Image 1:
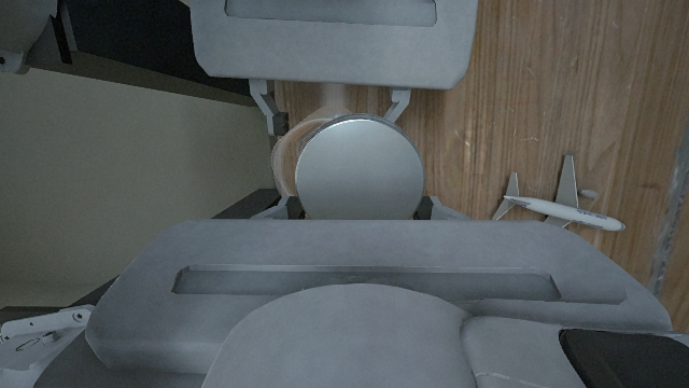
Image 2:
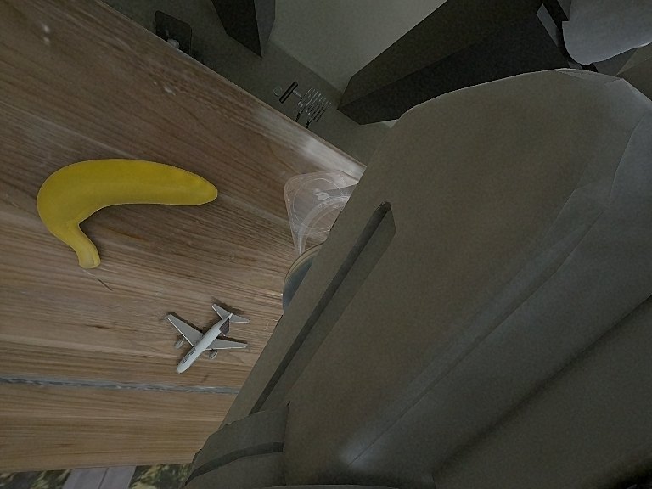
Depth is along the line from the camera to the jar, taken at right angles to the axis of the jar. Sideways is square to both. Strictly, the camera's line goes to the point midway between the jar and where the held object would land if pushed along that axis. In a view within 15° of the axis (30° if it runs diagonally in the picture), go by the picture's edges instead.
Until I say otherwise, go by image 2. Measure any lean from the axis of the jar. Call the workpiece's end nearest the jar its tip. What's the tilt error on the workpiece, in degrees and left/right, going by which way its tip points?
5° right
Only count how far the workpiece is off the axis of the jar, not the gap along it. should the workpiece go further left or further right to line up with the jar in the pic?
further right
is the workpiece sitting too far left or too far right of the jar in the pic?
too far left
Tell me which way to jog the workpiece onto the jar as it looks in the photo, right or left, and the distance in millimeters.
Right, 22 millimeters
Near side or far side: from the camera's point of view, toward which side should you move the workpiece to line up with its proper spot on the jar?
Near side
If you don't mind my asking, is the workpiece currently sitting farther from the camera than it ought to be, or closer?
farther
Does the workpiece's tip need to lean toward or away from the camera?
It needs to lean toward the camera.
